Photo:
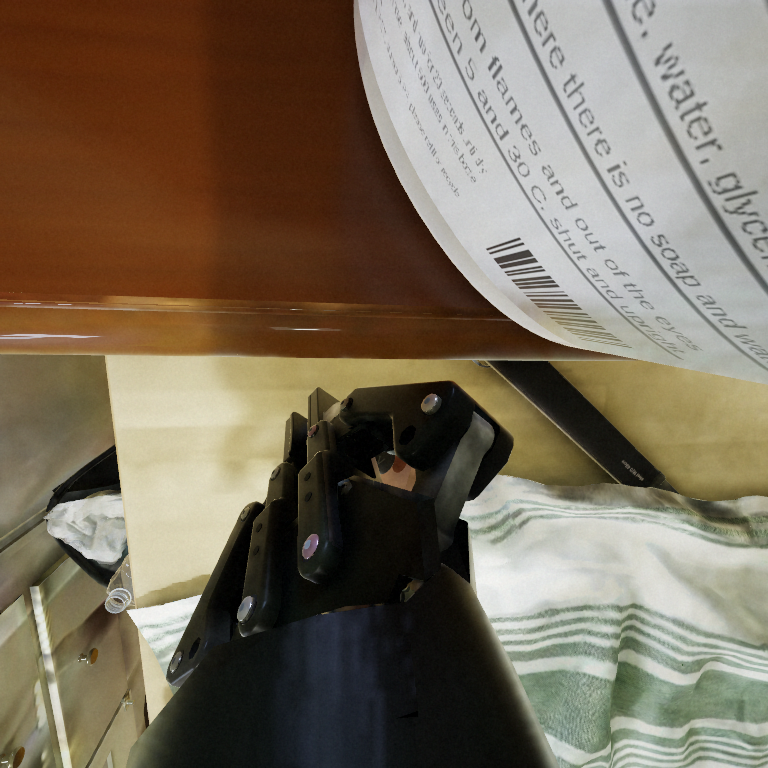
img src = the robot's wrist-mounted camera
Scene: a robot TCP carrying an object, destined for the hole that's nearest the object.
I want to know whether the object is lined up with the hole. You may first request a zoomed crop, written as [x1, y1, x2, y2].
[350, 420, 450, 520]
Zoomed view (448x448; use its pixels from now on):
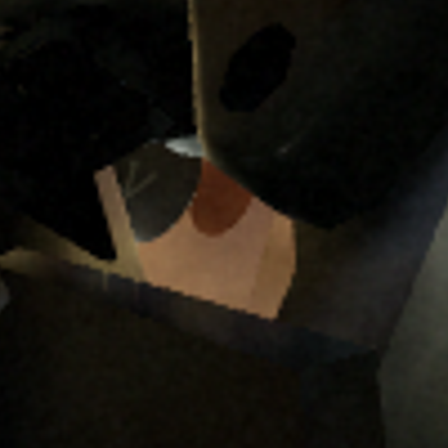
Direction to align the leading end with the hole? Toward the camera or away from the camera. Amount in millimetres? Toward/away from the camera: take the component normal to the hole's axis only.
Away, 2.6 mm
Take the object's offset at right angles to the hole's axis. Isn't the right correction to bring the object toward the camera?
No
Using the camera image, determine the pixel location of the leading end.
x=172, y=197
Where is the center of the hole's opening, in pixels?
x=224, y=176
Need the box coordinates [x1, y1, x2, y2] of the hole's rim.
[188, 117, 262, 236]
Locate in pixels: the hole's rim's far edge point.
x=194, y=166
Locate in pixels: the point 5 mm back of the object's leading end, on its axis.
x=141, y=177
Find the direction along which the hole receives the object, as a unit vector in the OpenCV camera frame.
[0.81, 0.37, 0.44]
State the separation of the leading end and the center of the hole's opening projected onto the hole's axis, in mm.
7.9 mm
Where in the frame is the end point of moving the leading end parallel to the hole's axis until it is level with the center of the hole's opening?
x=223, y=215
